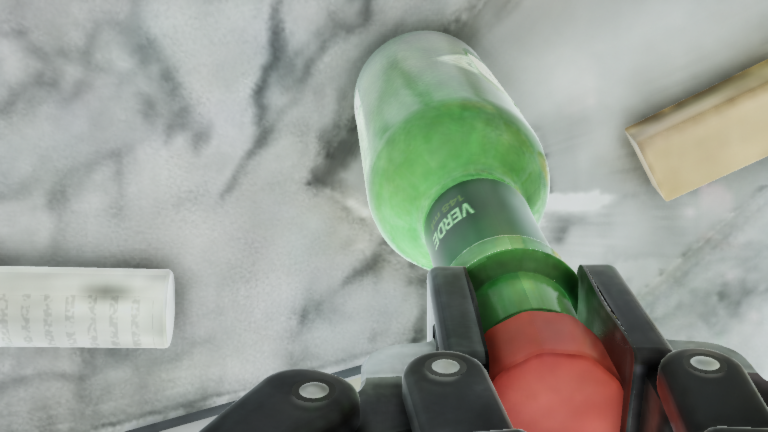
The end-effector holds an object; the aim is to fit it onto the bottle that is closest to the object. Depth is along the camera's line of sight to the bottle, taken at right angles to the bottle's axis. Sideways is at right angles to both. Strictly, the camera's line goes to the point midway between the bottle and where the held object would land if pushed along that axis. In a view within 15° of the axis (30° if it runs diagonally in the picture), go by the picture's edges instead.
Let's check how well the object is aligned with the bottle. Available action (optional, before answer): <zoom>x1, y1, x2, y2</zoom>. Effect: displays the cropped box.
<zoom>390, 192, 630, 432</zoom>
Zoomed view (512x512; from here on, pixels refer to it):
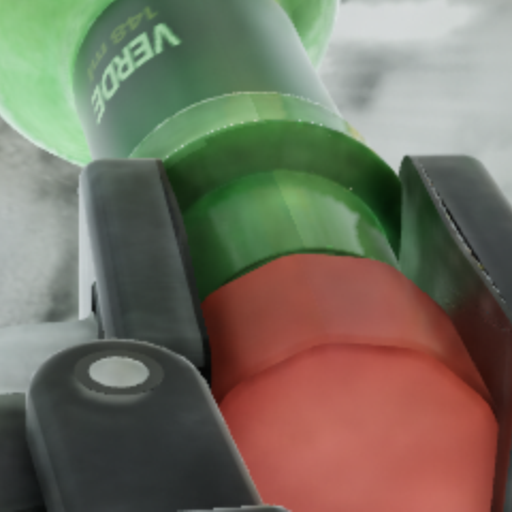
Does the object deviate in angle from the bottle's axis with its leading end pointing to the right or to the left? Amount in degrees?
1 degree right
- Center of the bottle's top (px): [303, 358]
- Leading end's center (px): [312, 384]
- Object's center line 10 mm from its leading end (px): [337, 450]
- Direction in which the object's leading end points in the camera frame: [-0.03, -0.33, 0.94]
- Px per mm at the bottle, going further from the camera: 10.3
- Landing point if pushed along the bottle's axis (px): [302, 361]
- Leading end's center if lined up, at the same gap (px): [312, 381]
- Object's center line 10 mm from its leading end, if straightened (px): [342, 458]
